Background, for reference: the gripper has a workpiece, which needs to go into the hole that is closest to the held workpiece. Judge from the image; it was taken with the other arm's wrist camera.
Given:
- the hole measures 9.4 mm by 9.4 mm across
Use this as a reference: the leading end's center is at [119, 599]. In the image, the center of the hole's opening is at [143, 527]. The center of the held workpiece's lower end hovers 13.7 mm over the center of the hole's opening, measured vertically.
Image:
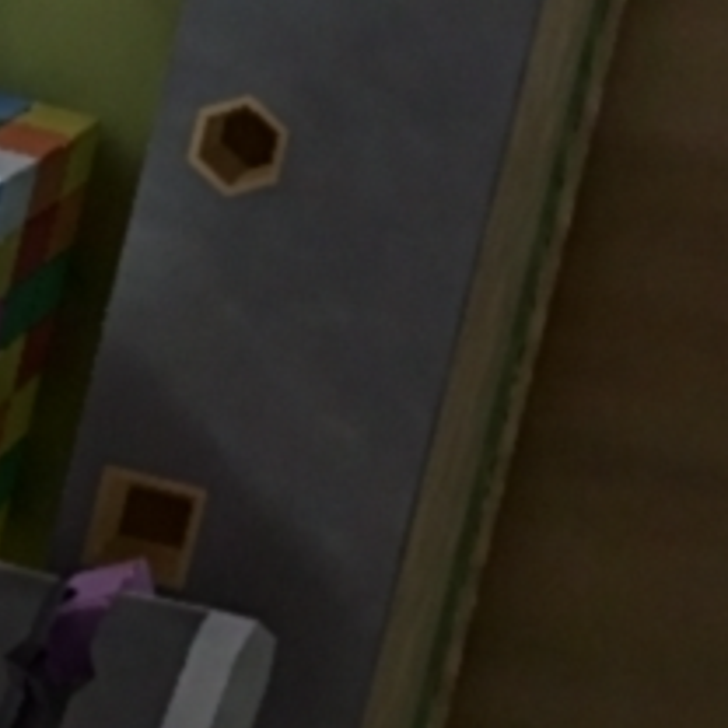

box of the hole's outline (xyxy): [92, 476, 194, 578]
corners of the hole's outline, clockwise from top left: [112, 476], [194, 497], [174, 578], [92, 557]
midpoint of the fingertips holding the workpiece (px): [107, 580]
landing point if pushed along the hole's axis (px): [168, 549]
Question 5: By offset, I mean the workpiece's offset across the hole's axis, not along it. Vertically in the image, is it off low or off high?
Low
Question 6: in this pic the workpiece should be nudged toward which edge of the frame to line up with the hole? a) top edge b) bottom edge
a
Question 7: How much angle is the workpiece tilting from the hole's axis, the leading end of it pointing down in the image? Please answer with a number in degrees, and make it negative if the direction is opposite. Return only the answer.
-1
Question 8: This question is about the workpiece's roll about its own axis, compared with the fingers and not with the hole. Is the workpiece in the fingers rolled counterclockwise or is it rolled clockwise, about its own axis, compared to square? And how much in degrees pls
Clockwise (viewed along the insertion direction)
counterclockwise, 28°
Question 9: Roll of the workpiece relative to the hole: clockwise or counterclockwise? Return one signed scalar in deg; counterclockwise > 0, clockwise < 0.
28
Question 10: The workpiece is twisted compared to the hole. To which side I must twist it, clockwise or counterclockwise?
Clockwise
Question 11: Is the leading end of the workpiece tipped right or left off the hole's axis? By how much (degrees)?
left, 1°
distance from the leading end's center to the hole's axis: 4 mm
